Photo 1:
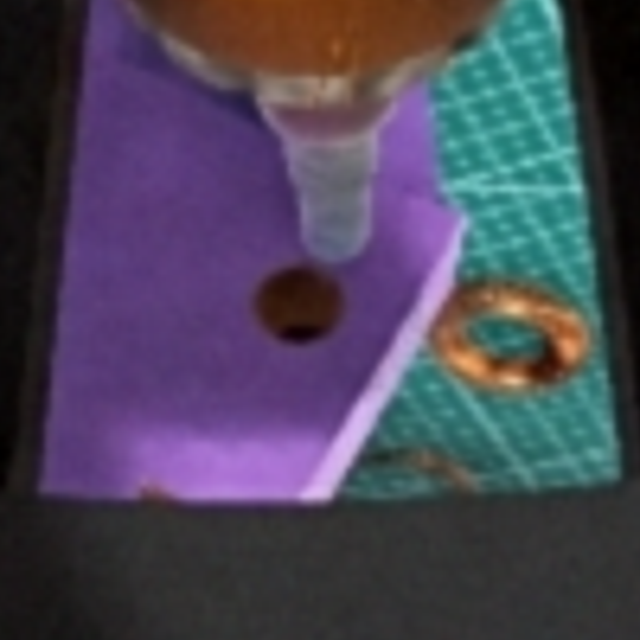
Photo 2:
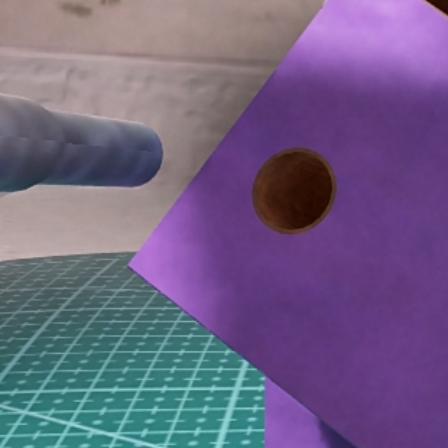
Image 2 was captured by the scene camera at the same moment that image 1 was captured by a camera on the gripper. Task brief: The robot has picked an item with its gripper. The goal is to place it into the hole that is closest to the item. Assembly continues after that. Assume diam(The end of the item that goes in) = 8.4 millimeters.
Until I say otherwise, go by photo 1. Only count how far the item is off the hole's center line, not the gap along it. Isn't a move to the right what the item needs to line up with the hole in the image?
No
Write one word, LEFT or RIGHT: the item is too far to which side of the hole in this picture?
RIGHT
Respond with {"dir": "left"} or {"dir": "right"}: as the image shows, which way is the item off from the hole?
{"dir": "right"}
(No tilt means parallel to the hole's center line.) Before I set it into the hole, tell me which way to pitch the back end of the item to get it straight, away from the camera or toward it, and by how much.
Toward the camera by 8°
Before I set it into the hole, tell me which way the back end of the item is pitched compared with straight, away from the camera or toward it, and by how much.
Away from the camera by 8°
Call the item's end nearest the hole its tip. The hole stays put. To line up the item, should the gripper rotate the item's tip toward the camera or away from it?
Rotate the tip 8° away from the camera.
